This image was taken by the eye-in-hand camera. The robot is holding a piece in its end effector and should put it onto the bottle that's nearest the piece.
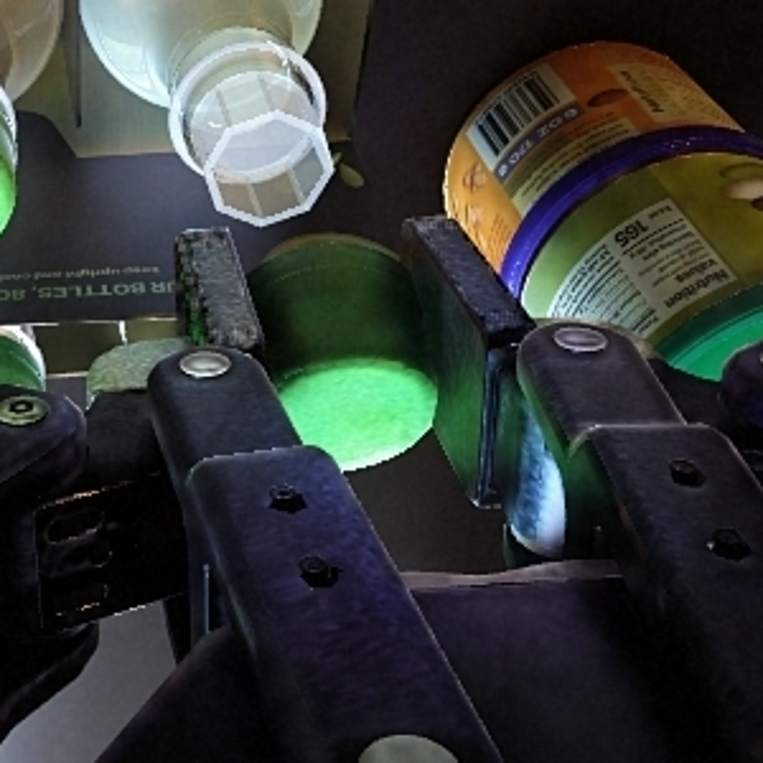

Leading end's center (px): (319, 309)
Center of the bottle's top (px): (268, 169)
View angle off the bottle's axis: 33 degrees
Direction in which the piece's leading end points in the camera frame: [-0.08, -0.72, 0.69]
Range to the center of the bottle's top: 20.3 cm
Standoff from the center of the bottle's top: 36 mm
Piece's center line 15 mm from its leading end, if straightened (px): (347, 383)
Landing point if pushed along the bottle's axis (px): (266, 168)
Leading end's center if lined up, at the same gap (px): (322, 311)
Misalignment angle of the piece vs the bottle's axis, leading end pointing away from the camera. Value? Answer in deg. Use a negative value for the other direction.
-11
